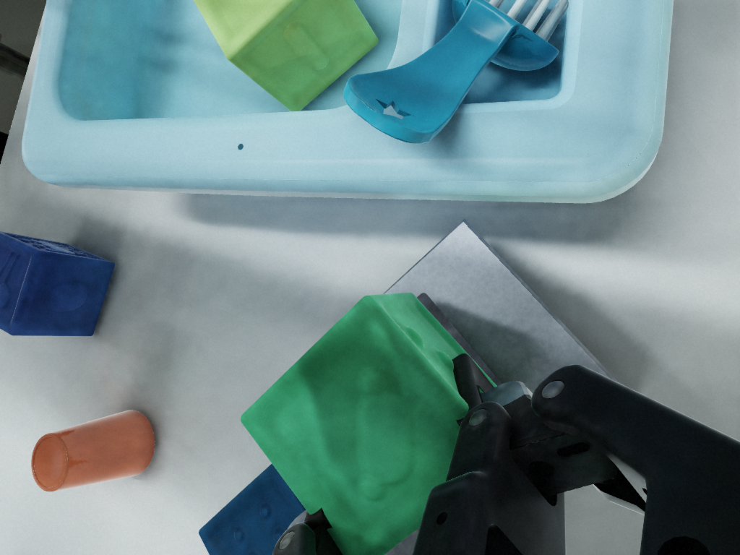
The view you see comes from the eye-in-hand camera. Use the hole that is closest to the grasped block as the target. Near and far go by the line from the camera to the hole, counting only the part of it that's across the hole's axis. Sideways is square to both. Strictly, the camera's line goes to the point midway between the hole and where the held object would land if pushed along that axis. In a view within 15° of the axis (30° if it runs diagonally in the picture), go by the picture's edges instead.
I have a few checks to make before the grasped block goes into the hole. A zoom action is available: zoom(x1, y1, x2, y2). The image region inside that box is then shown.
zoom(260, 165, 650, 555)
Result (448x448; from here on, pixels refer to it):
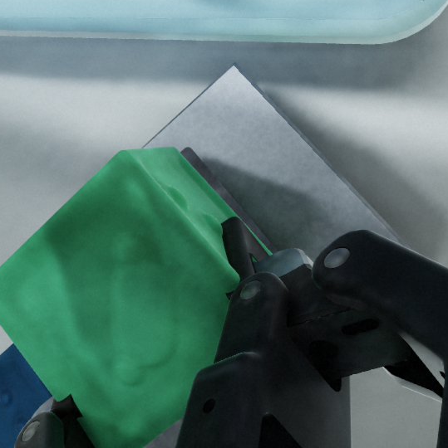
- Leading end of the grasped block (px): [168, 261]
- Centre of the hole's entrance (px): [178, 258]
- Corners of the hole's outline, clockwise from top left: [77, 244], [188, 144], [298, 275], [168, 376]
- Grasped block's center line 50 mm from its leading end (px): [120, 308]
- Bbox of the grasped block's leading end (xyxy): [60, 143, 292, 379]
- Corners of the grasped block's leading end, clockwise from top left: [60, 250], [173, 143], [292, 274], [163, 379]
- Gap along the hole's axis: 9.0 mm
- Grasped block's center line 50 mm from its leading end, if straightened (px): [102, 284]
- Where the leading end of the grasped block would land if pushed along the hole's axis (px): [177, 258]
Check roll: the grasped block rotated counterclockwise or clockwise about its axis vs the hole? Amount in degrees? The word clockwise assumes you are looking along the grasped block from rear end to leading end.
Counterclockwise, 1°
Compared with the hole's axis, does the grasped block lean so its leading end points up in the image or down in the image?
Up
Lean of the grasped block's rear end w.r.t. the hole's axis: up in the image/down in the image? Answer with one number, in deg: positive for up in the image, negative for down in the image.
-8
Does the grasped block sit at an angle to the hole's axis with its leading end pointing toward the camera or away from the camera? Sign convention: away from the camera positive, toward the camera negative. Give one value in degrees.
3
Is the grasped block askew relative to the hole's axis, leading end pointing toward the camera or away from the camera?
Away
